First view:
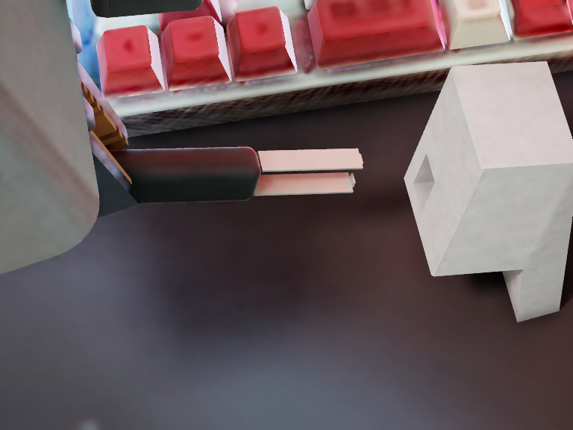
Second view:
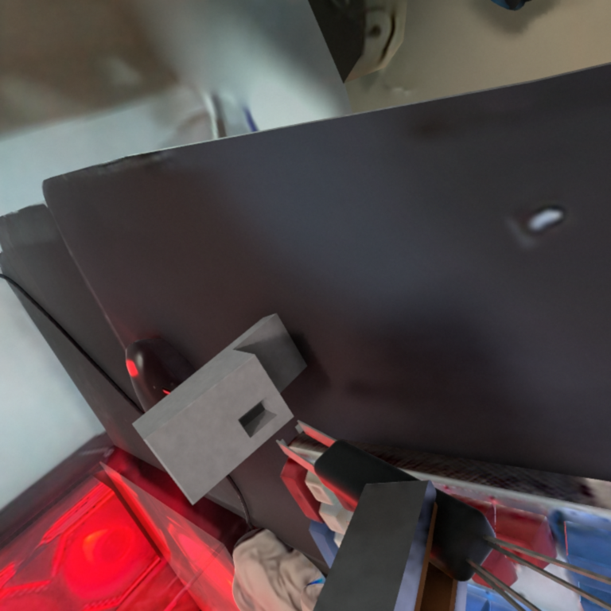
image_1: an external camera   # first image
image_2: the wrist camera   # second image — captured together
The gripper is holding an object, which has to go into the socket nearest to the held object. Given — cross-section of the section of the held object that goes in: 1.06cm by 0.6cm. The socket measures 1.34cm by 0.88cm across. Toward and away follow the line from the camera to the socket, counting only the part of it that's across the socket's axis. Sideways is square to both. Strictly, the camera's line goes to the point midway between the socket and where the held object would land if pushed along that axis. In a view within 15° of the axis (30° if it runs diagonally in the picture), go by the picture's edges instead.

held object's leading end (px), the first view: (357, 170)
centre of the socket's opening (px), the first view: (424, 183)
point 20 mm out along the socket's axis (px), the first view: (348, 188)
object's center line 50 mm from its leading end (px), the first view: (163, 176)
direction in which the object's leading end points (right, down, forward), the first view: [0.96, -0.03, 0.29]
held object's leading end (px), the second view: (290, 436)
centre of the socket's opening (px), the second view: (258, 417)
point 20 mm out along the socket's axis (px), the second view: (281, 429)
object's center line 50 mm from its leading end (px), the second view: (378, 489)
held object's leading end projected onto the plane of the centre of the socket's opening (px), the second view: (272, 426)
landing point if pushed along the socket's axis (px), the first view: (415, 166)

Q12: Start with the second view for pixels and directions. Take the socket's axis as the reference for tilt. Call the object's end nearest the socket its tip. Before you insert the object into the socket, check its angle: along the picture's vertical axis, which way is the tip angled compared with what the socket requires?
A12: Up

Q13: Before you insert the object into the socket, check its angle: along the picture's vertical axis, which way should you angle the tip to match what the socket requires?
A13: Down

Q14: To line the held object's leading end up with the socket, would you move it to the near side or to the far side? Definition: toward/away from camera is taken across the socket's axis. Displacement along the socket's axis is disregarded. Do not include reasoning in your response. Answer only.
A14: near side

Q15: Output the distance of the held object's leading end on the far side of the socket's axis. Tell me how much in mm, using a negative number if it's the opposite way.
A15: 7.1
